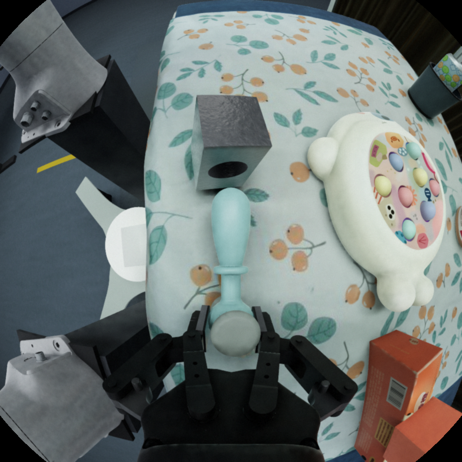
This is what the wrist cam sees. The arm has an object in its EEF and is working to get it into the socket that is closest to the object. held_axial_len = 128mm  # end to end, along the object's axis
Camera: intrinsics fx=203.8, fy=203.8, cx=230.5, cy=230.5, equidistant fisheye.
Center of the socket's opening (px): [227, 170]
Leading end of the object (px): [231, 188]
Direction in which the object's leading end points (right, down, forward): [0.01, -0.99, 0.13]
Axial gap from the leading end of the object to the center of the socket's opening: 13.1 mm
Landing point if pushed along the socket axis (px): [228, 174]
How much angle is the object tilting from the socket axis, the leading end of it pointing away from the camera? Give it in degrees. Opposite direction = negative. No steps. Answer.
+1
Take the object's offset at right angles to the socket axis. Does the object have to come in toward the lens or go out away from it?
in
